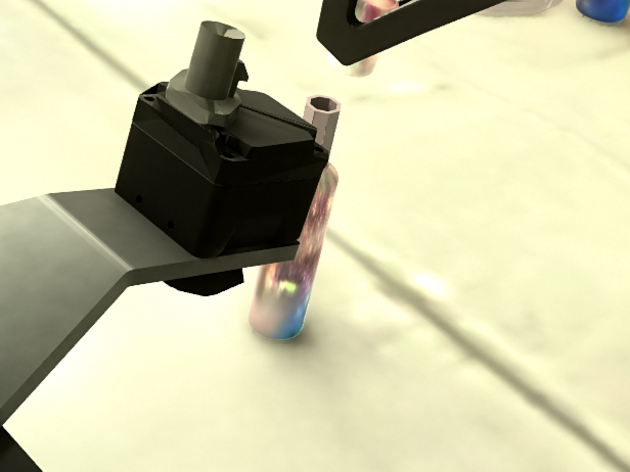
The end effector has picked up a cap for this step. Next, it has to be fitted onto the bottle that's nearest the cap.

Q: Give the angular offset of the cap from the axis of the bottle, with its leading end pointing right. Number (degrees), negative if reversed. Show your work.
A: Leading end at [349, 64]
20 mm back along its center line: [369, 12]
If it were straight, that would be at [362, 9]
The difference has a component of 7.8 px right
At about 3.09 px/mm, that's 7.8 / 3.09 = 2.5 mm
Its tail end leans asin(2.5 / 20) = 7° that way, so its leading end points left
Final answer: -7
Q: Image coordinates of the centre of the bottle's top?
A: [323, 103]
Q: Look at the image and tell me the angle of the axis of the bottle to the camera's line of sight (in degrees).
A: 61
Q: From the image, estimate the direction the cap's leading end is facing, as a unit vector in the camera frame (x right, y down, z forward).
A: [-0.27, 0.71, 0.65]
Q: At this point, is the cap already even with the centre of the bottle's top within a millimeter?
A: no
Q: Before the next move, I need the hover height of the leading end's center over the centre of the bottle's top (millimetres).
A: 15.7
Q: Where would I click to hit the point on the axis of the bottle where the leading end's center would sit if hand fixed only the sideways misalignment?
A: [332, 62]
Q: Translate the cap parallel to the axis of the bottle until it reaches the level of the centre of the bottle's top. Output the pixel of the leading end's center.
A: [339, 105]
